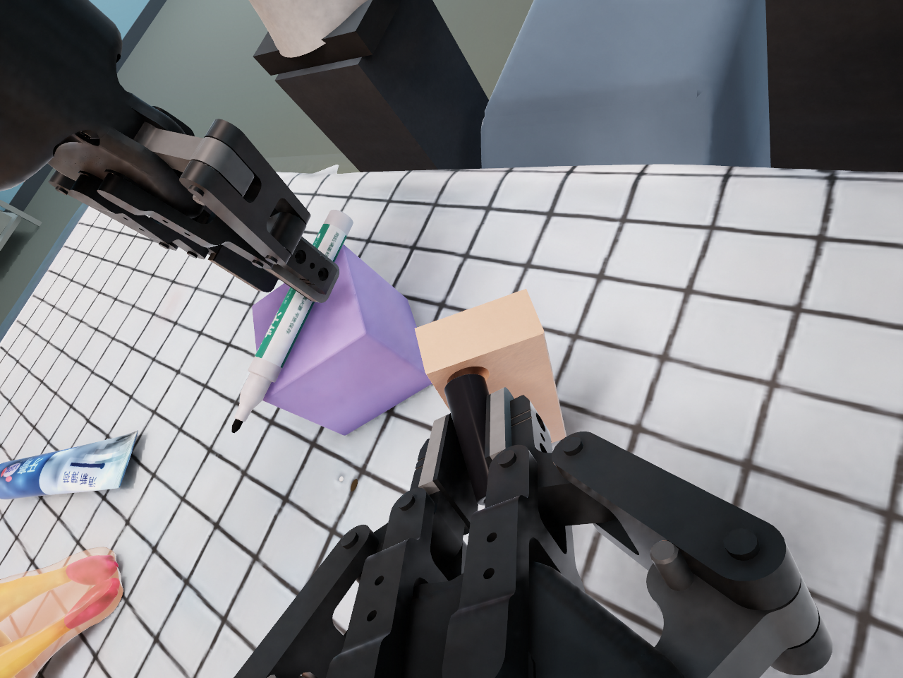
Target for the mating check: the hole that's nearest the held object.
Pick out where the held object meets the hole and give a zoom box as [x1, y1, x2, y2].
[370, 320, 560, 510]
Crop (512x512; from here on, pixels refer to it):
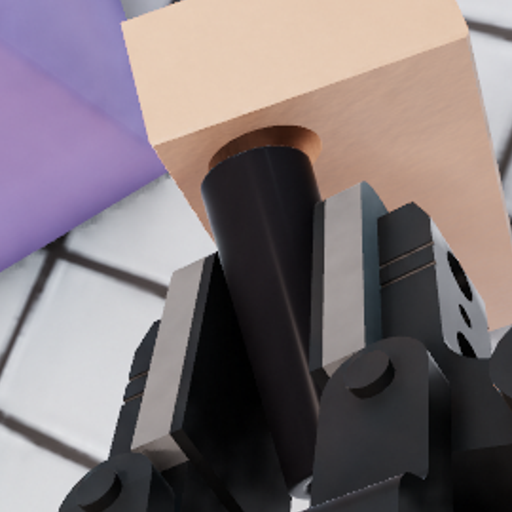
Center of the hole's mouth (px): x=265, y=158
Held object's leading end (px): x=255, y=175
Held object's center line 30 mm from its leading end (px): x=317, y=388
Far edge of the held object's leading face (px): x=262, y=200
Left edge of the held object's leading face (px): x=200, y=191
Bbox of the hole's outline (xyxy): [208, 124, 321, 190]
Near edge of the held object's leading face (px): x=247, y=148
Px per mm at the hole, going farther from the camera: 3.7
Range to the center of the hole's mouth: 19.7 cm
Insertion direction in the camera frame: [-0.23, -0.79, 0.57]
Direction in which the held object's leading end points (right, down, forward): [-0.24, -0.81, 0.54]
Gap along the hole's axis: 5.2 mm
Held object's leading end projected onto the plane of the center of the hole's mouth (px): x=245, y=142
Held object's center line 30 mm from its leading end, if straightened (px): x=315, y=386
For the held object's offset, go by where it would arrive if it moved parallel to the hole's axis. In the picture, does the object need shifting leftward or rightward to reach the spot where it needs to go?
It needs shifting rightward.
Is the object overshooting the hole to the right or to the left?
left
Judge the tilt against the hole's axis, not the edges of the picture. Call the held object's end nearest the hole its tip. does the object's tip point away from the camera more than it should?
no
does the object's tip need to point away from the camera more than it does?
yes
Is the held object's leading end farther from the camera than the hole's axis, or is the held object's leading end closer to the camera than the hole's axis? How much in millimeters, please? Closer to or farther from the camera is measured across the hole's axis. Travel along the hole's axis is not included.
Closer, 5.7 mm
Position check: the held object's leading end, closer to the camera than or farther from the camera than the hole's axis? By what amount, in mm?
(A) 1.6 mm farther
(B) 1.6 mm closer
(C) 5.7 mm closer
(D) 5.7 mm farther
C
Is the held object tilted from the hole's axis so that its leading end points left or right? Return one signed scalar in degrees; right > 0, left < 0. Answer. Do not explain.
0
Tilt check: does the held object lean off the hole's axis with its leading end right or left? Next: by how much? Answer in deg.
0 degrees
